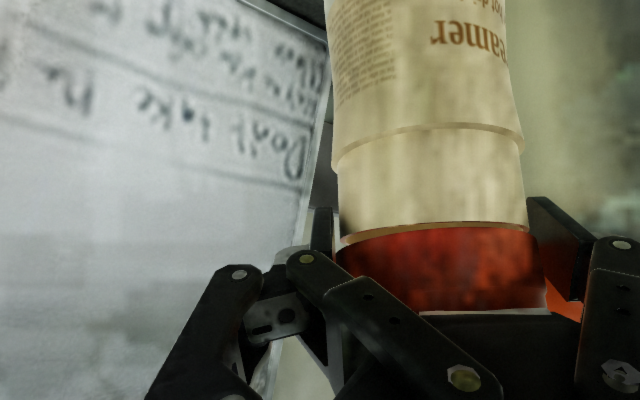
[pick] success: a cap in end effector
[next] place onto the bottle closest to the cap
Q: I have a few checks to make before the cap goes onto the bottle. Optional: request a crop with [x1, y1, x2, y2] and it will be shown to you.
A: [220, 50, 570, 400]
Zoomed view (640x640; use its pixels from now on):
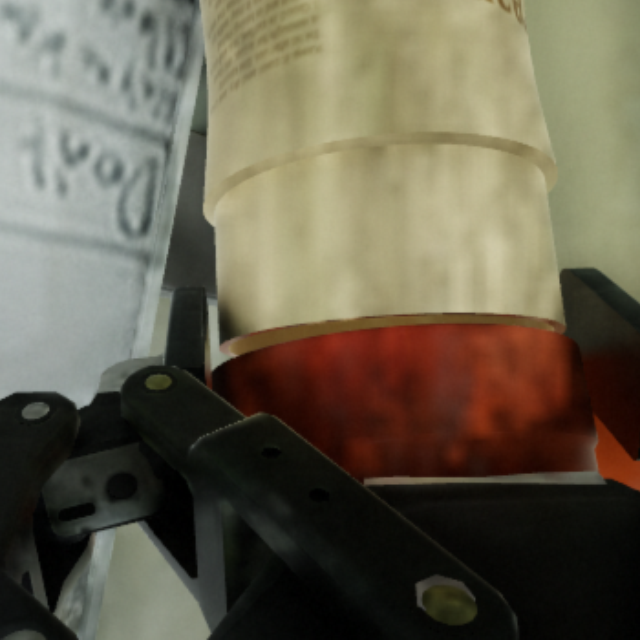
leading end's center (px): (383, 369)
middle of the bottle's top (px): (381, 344)
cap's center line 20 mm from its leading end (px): (395, 467)
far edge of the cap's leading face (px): (386, 398)
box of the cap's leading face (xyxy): [208, 322, 578, 400]
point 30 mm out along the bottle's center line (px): (394, 494)
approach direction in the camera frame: [-0.03, -0.97, 0.24]
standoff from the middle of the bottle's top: 4.8 mm
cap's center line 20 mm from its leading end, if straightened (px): (392, 467)
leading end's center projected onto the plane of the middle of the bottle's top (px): (381, 347)

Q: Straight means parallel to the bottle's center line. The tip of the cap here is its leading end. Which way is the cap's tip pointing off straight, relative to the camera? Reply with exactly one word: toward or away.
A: away

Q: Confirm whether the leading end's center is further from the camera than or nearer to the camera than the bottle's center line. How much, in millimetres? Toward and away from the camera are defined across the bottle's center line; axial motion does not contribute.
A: Can't tell exactly from this view: probably between 1.0 mm further and 13.0 mm further. A closer look or another angle would help.

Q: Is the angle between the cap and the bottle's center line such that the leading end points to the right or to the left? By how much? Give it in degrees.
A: left, 2 deg
